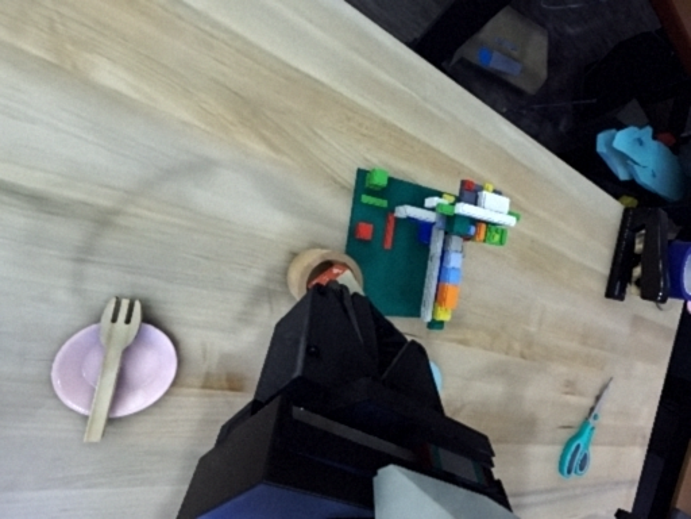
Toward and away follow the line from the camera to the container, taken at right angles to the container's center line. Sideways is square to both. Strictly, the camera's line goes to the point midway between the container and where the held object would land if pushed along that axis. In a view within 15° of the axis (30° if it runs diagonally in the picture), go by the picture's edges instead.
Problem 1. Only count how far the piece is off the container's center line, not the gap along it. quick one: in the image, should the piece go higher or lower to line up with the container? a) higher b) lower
a
